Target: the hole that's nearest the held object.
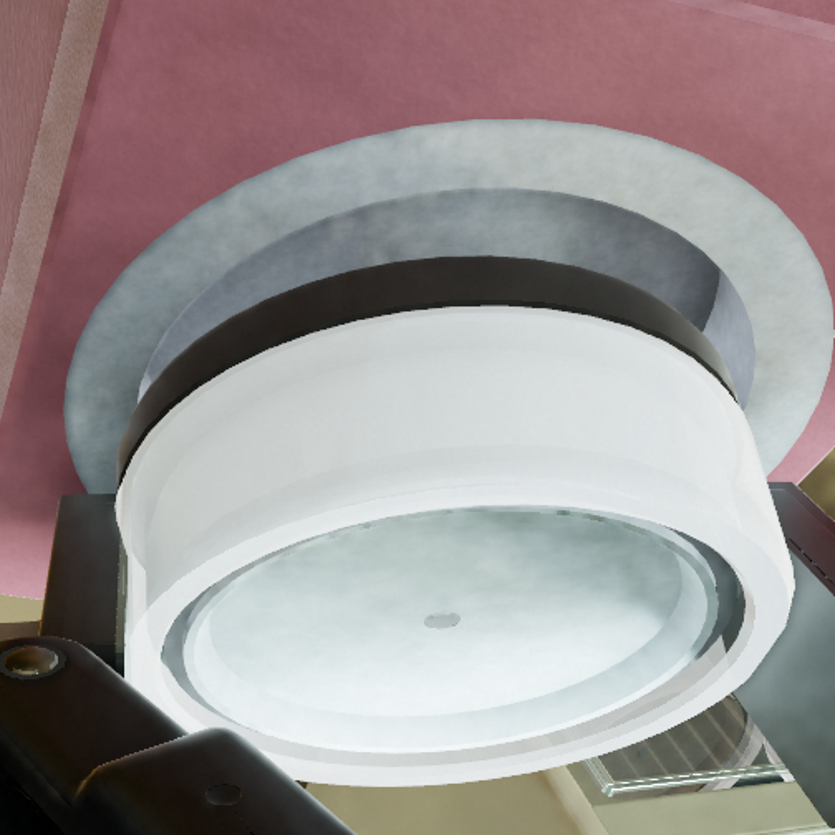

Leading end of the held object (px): (418, 455)
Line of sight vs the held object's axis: 56.2 degrees
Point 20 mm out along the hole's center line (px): (462, 559)
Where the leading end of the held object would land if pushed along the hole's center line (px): (413, 423)
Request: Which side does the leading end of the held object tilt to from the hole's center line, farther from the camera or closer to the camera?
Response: Closer
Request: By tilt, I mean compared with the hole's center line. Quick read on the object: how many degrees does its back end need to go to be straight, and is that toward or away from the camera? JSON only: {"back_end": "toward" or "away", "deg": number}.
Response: {"back_end": "toward", "deg": 3.9}
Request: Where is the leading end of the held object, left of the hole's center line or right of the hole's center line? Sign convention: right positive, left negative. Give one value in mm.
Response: -3.1
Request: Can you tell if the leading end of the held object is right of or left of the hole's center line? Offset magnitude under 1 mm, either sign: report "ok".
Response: Left
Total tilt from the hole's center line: 4.0 degrees
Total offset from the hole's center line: 3.1 mm
